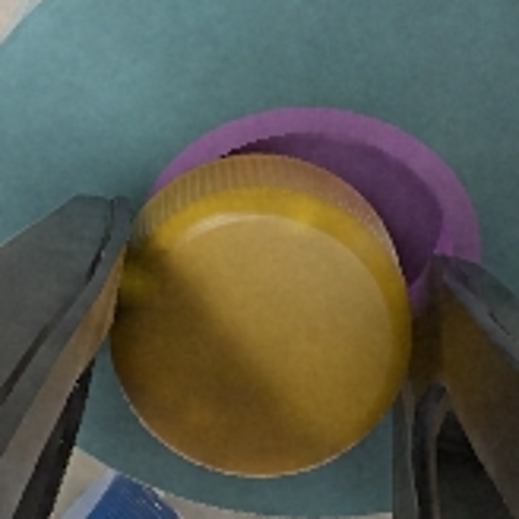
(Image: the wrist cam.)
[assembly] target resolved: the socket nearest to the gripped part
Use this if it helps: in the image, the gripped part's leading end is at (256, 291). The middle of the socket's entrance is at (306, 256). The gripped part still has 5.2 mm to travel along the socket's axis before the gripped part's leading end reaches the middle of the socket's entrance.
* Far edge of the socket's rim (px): (306, 367)
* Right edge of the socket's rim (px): (451, 258)
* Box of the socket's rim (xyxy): [165, 133, 451, 367]
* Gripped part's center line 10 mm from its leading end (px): (261, 336)
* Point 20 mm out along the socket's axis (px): (311, 395)
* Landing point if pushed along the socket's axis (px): (257, 260)
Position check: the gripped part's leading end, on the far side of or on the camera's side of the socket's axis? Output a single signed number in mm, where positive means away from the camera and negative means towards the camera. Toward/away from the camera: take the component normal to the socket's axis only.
0.6
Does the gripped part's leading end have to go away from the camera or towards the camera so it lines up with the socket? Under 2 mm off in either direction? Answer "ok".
ok
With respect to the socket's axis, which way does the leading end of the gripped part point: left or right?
Left
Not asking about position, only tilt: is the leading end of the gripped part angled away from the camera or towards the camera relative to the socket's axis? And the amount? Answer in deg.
15° away
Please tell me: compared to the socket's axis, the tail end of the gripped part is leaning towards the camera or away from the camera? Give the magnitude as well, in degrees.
15° towards
